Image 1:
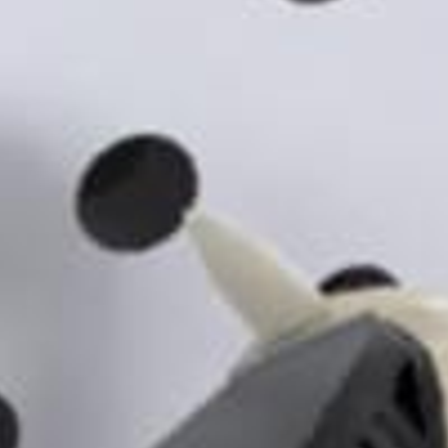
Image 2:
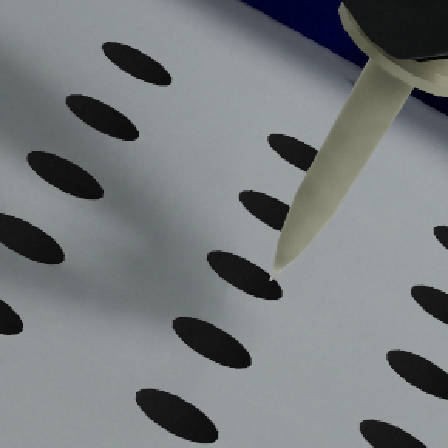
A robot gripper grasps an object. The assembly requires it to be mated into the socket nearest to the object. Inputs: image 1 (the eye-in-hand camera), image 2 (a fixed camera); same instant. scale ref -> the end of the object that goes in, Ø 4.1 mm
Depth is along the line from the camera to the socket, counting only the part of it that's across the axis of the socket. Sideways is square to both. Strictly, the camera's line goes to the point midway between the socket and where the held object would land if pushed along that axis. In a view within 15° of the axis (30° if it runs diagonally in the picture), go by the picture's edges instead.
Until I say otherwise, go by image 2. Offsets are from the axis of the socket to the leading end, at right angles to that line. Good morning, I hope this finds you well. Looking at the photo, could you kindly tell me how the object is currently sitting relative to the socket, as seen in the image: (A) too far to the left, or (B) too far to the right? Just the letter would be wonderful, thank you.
B
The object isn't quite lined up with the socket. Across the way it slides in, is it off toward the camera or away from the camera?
away
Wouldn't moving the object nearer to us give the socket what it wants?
Yes
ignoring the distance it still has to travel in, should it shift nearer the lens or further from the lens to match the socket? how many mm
nearer the lens, 1.8 mm
